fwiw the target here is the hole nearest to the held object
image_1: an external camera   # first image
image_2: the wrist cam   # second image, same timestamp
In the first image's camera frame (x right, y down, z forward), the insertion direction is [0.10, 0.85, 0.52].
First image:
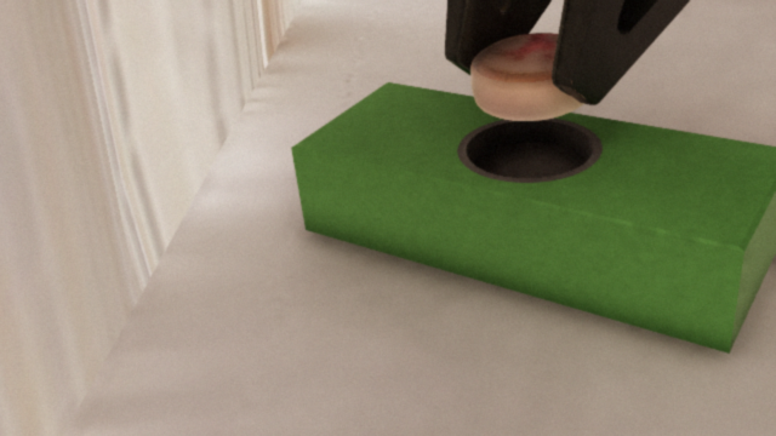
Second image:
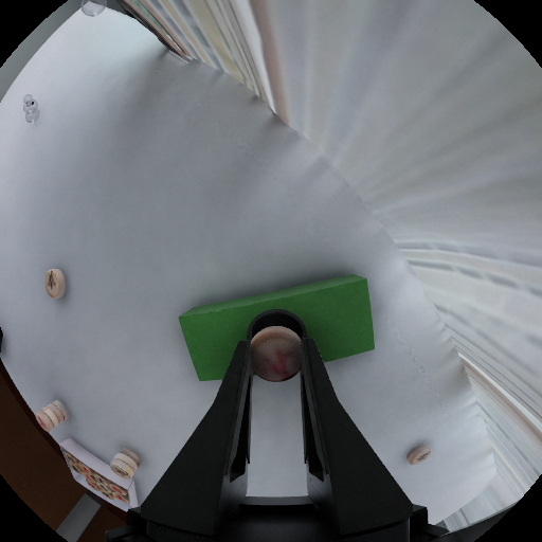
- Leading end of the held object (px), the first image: (533, 96)
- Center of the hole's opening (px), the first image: (528, 147)
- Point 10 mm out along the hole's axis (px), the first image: (528, 107)
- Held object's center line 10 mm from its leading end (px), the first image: (530, 54)
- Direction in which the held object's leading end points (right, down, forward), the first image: [0.15, 0.82, 0.55]
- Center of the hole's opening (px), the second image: (276, 338)
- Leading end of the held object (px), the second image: (276, 350)
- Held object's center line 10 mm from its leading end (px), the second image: (276, 358)
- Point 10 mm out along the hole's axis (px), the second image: (276, 345)
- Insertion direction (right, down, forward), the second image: [0.04, -0.09, 0.99]
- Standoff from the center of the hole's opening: 11.9 mm
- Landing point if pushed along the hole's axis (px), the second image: (276, 341)
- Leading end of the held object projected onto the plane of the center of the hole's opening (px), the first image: (534, 144)
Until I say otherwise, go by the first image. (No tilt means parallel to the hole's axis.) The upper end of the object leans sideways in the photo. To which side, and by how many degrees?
Left, 3°
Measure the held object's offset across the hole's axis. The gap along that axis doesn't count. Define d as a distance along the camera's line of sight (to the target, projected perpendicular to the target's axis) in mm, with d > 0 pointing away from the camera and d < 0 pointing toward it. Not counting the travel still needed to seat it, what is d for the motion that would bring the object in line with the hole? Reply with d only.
-1.5
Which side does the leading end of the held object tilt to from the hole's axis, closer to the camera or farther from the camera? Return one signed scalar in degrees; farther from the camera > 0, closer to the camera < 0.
2
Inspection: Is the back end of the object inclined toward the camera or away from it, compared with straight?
The back end is inclined 2° toward the camera.
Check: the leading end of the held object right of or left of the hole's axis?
Right
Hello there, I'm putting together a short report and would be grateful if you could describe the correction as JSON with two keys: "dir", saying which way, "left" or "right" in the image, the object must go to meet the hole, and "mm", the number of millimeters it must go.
{"dir": "left", "mm": 1.2}
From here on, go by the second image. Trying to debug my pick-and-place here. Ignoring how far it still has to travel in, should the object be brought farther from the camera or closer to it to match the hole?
Closer
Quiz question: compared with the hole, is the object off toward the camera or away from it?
Away from it
